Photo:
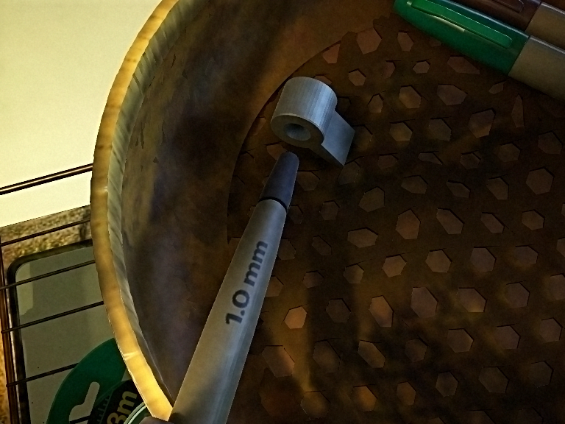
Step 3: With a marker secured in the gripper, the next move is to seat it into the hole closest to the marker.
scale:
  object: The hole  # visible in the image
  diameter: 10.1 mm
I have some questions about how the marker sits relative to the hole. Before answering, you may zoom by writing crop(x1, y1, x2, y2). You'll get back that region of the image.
crop(200, 90, 370, 260)
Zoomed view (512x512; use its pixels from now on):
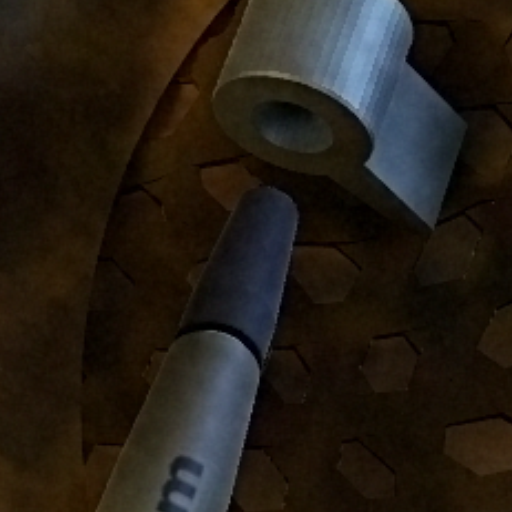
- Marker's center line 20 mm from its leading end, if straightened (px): (211, 364)
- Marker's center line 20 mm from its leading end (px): (226, 329)
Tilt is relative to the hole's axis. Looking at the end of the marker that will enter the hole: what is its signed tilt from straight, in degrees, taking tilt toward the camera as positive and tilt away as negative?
-20.6°
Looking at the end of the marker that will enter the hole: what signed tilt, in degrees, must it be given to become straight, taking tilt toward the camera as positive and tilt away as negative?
20.6°
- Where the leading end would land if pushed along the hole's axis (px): (301, 119)
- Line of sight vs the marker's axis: 41.2°
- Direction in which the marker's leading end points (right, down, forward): [0.22, -0.68, 0.70]
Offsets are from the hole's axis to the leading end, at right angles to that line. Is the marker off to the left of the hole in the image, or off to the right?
It's off to the right.
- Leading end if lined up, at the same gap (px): (258, 216)
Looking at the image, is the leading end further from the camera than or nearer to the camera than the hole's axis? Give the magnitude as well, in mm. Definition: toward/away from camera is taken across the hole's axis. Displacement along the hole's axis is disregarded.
2 mm nearer
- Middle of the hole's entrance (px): (291, 127)
